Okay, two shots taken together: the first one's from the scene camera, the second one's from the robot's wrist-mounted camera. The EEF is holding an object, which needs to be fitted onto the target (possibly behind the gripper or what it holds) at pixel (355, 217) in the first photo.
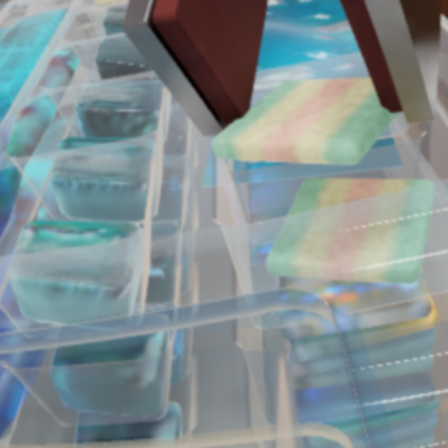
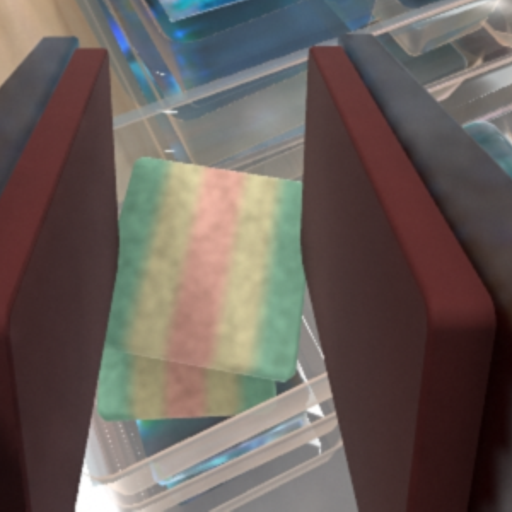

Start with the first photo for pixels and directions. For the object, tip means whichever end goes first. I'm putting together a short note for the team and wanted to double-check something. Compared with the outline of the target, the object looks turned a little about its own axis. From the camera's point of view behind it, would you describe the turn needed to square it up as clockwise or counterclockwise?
Counterclockwise

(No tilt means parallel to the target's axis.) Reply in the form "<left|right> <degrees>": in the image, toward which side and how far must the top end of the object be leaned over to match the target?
right 3.2

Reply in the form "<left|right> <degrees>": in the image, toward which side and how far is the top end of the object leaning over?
left 3.2

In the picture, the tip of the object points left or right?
right

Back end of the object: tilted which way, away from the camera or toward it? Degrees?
Away from the camera, 5.0°

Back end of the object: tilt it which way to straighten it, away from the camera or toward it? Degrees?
Toward the camera, 5.0°

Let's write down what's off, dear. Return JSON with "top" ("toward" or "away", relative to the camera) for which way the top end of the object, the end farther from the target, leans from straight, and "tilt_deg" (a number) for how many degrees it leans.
{"top": "away", "tilt_deg": 5.0}

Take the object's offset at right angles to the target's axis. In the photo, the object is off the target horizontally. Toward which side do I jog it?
The right side

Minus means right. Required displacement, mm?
-3.7 mm

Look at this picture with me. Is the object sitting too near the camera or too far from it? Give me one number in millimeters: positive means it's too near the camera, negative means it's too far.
-1.1 mm

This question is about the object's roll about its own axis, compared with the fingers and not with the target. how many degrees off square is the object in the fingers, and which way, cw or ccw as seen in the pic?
11.0° cw

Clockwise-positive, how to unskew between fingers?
-11.0°

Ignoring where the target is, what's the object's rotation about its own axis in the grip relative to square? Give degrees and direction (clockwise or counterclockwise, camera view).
11.0° clockwise
